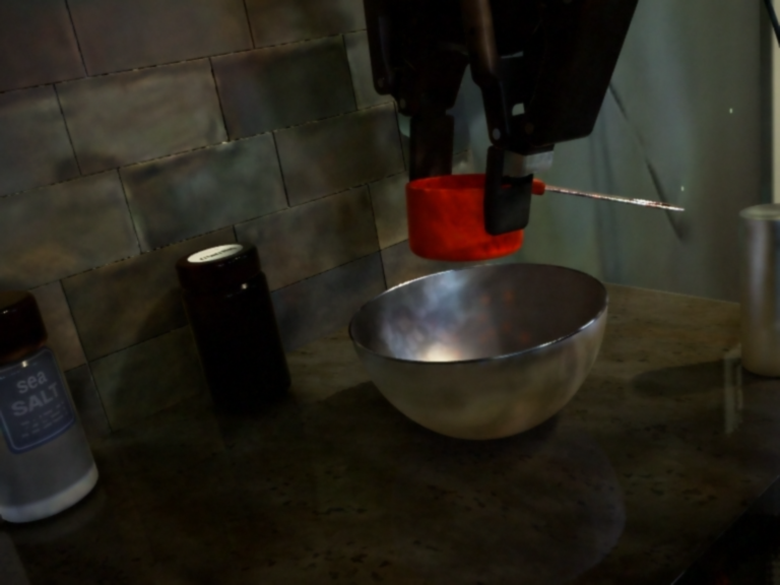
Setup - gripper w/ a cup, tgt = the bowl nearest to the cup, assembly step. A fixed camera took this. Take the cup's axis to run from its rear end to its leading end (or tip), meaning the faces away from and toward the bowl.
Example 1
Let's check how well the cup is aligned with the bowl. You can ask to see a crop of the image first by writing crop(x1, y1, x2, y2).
crop(270, 80, 740, 550)
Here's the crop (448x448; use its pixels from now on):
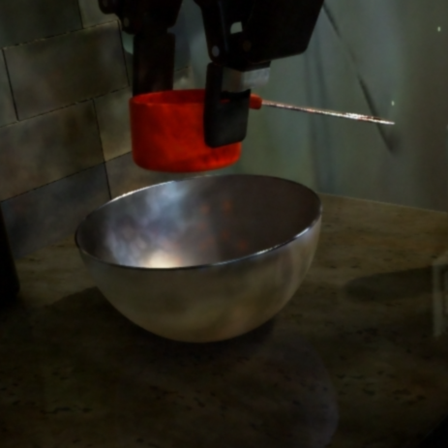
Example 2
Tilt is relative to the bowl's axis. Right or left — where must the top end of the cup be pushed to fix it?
It must be pushed to the left.
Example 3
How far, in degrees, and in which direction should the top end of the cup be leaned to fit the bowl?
6° to the left
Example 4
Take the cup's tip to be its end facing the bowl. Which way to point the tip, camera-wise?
Away from the camera.
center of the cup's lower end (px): (186, 162)
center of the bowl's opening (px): (194, 214)
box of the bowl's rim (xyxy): [77, 174, 319, 267]
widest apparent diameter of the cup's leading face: 104 px
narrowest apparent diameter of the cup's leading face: 23 px
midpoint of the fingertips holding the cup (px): (185, 130)
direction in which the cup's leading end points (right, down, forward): [0.06, 0.96, 0.27]
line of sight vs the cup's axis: 77°
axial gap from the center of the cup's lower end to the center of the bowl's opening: 27 mm
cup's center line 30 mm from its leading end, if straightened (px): (177, 101)
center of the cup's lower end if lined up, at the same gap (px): (186, 161)
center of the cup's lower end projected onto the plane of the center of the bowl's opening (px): (194, 214)
